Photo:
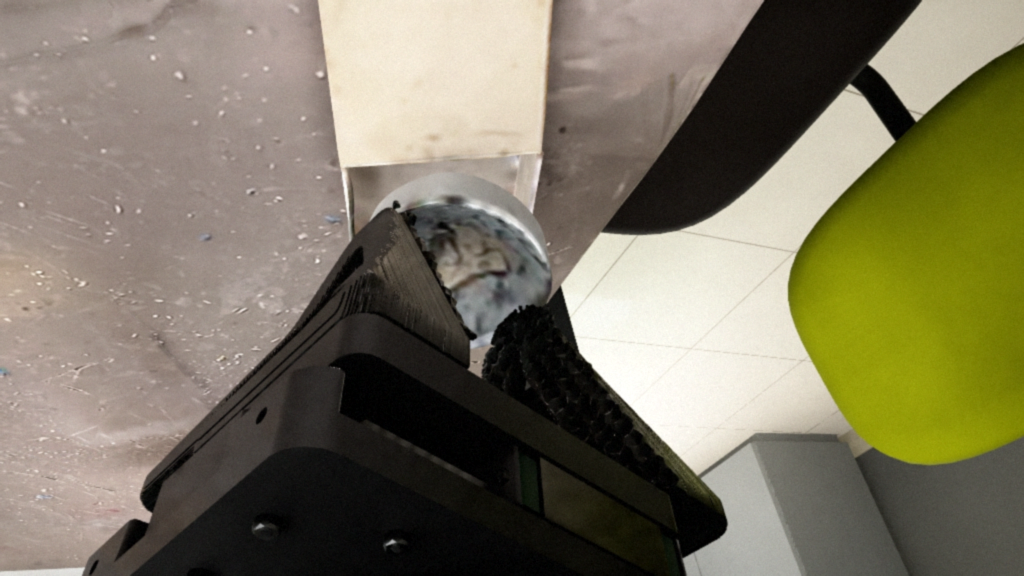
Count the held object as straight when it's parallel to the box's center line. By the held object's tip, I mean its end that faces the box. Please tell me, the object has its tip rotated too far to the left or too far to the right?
Too far to the right.
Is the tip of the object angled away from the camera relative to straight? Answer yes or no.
yes
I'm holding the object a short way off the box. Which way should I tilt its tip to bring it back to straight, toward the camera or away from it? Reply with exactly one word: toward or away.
toward
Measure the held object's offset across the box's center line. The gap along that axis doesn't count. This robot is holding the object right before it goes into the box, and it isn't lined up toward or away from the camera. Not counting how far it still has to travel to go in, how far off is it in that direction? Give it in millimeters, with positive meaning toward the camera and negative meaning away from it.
+8 mm
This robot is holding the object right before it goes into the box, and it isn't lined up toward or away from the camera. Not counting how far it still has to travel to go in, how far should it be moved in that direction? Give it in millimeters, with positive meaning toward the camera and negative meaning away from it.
-8 mm
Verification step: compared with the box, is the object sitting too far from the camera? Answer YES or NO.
NO
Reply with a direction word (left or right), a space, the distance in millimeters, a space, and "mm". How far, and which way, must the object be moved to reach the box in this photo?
left 4 mm
